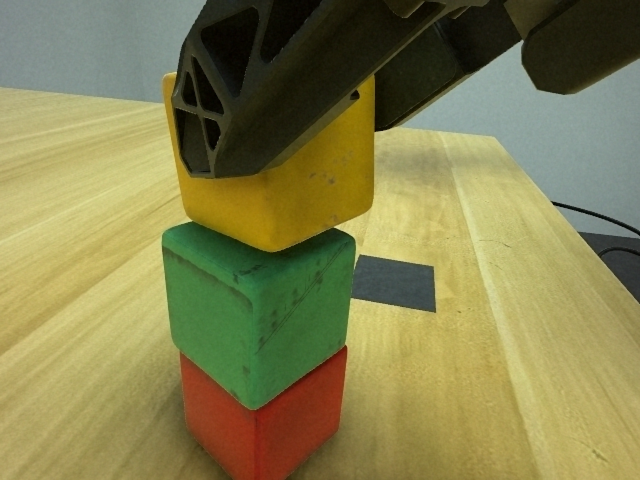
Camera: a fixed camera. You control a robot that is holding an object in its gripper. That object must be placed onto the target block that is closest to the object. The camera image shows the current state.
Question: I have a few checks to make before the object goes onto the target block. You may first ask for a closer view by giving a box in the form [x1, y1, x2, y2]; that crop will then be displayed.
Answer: [60, 60, 440, 440]
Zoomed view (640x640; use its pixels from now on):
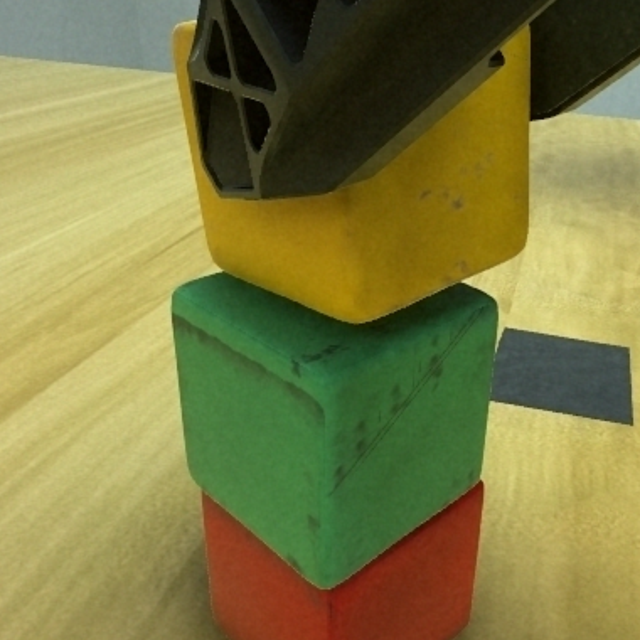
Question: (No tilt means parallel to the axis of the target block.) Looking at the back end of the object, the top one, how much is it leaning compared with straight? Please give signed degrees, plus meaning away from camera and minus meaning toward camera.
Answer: +2°
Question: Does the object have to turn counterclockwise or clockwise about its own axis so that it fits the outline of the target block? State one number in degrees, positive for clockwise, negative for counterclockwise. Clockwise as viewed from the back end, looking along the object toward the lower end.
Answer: -2
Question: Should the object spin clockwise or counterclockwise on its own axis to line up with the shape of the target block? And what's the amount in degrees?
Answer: 2 deg counterclockwise
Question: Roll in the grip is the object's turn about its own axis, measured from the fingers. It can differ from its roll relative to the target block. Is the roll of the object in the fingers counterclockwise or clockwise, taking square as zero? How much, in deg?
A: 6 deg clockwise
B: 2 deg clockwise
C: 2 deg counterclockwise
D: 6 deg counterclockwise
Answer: A
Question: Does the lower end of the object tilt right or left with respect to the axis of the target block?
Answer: right
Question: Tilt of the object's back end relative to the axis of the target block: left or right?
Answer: left
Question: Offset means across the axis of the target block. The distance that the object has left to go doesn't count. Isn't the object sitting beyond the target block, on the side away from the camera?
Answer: Yes
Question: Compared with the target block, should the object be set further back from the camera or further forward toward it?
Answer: Further forward
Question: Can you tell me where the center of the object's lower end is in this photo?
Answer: (370, 261)
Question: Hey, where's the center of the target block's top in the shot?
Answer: (338, 290)
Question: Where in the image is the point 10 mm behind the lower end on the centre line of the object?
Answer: (365, 205)
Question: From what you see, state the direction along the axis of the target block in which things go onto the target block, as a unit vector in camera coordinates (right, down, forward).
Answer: [-0.07, 0.90, 0.42]
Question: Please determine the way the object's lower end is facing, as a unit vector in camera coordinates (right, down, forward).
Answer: [0.04, 0.91, 0.40]
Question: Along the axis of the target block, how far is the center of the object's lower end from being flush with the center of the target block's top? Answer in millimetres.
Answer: 3.0 mm
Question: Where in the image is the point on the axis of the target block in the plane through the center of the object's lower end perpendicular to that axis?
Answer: (338, 273)
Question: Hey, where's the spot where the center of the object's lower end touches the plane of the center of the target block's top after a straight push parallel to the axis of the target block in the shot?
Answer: (369, 277)
